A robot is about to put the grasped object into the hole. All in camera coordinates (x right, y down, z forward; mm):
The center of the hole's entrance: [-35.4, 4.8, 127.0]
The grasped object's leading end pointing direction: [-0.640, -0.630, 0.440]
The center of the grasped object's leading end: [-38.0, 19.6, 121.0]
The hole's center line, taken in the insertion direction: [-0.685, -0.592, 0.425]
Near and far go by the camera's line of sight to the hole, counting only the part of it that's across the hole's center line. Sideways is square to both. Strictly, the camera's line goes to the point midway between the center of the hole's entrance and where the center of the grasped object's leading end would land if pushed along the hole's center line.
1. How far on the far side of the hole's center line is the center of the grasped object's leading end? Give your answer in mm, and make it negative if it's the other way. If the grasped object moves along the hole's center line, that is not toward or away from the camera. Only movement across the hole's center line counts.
2

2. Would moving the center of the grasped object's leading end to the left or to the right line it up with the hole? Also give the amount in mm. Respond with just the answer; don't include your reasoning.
13 mm right

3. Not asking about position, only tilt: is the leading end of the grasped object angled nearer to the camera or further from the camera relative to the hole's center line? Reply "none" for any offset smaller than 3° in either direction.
none

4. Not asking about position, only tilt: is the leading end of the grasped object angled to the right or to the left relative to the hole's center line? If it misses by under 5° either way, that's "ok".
ok
